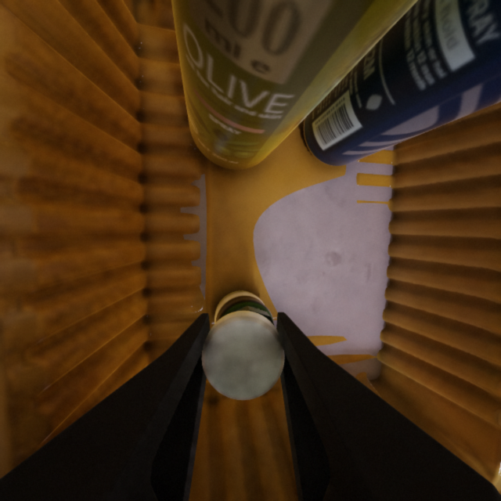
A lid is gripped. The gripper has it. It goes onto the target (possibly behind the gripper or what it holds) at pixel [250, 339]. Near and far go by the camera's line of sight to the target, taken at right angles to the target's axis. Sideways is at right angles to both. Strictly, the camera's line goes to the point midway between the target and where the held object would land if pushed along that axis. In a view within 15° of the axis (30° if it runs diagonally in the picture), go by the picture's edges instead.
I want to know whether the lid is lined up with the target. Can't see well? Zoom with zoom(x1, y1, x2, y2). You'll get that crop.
zoom(170, 270, 290, 390)
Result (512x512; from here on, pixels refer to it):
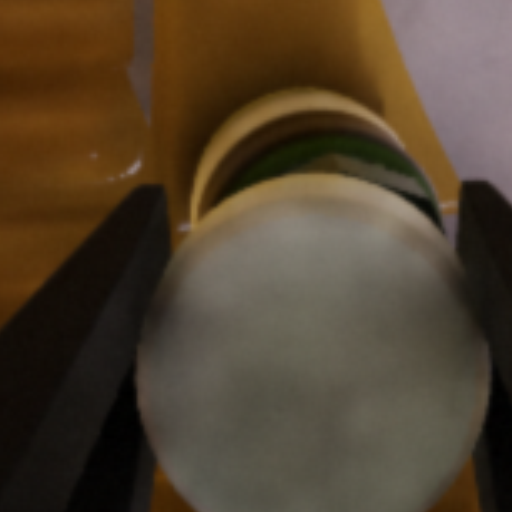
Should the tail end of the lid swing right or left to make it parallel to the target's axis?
Right
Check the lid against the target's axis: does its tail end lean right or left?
Left
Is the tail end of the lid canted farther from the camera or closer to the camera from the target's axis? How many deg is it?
Closer, 10°
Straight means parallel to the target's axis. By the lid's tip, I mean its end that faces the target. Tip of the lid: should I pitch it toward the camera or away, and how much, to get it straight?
Toward, 10°
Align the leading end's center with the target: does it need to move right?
Yes
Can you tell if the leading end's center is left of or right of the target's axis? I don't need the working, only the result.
Left
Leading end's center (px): [314, 339]
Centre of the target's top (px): [344, 295]
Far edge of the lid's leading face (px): [373, 495]
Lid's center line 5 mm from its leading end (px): [314, 360]
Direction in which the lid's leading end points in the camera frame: [-0.02, 0.02, 1.00]
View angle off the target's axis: 29°
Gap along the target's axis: 7.9 mm
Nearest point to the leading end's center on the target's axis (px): [360, 331]
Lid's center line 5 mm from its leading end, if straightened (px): [324, 366]
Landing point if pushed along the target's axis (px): [301, 301]
